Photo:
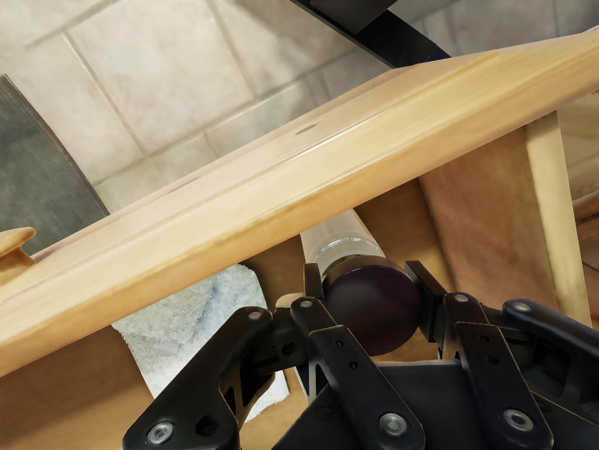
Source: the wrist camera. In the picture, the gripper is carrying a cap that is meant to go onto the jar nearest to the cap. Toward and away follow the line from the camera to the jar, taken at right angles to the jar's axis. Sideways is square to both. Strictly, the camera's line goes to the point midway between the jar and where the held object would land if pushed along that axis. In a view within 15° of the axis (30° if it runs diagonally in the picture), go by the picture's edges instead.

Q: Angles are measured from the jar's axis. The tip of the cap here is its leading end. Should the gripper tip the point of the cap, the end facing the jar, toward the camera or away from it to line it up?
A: Toward the camera
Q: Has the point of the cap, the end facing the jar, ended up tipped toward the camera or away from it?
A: Away from it
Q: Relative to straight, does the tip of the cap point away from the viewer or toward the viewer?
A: away
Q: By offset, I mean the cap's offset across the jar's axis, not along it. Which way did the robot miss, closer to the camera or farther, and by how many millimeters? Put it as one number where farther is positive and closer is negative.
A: +2.1 mm
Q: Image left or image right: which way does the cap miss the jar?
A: Image right
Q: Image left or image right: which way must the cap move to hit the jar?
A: Image left
